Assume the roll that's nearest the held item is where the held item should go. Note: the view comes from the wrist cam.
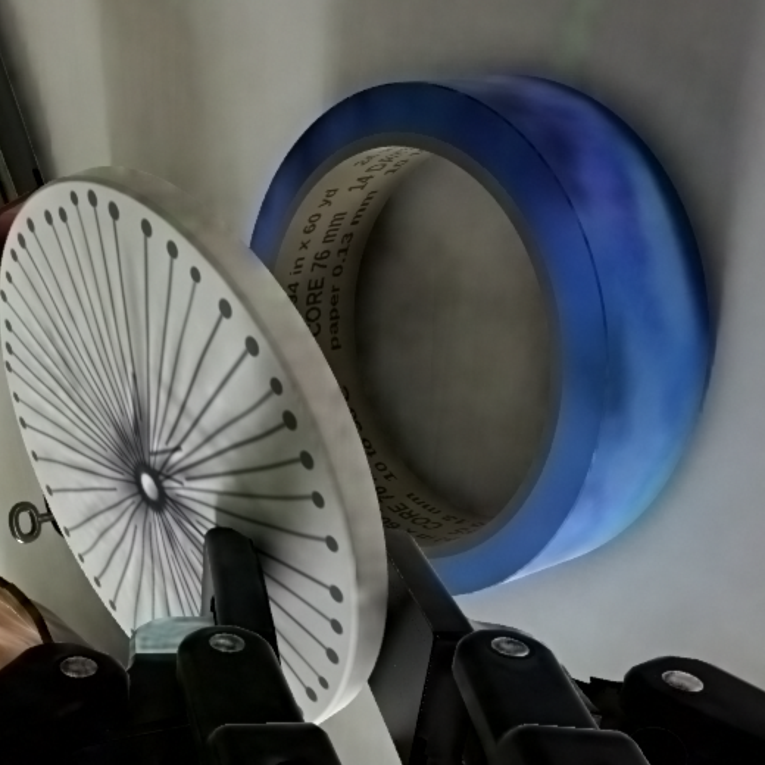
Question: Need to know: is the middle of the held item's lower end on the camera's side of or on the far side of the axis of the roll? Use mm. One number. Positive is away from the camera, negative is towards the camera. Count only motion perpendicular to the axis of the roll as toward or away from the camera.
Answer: 6
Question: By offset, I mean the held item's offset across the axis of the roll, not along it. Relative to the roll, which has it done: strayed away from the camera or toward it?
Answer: away
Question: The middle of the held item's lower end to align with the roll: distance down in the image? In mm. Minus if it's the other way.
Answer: -10
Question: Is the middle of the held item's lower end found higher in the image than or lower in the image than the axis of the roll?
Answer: lower
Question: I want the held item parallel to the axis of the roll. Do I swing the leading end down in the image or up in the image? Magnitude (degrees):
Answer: down, 10 degrees
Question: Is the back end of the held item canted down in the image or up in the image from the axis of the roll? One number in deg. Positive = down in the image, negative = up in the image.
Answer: 10
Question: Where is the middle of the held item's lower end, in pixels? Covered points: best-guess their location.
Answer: (180, 461)
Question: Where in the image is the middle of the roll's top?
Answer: (386, 356)
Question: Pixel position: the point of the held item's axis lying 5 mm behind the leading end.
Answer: (158, 471)
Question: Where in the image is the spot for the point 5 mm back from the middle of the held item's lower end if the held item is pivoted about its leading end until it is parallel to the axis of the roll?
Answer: (157, 467)
